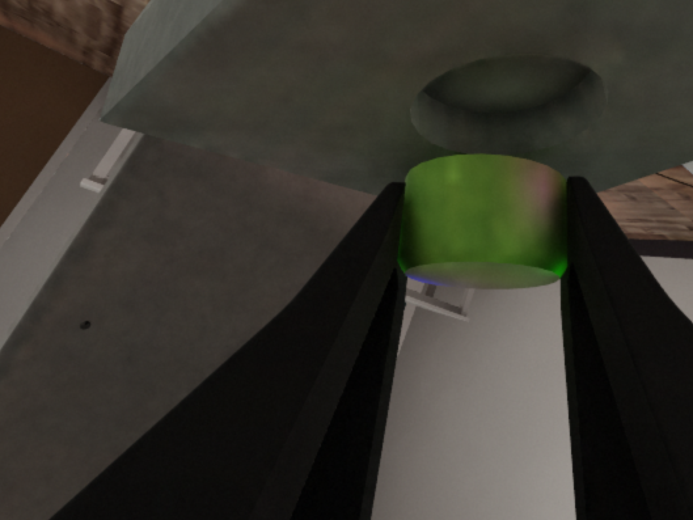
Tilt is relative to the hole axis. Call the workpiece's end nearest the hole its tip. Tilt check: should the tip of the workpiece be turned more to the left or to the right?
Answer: left
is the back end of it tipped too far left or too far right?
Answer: left
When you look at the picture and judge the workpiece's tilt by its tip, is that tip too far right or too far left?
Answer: The tip is too far right.
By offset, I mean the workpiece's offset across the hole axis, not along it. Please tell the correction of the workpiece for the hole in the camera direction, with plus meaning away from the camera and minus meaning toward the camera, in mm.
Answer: -12.1 mm
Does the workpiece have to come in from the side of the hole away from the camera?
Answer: Yes
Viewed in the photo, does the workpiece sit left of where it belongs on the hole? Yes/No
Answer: Yes
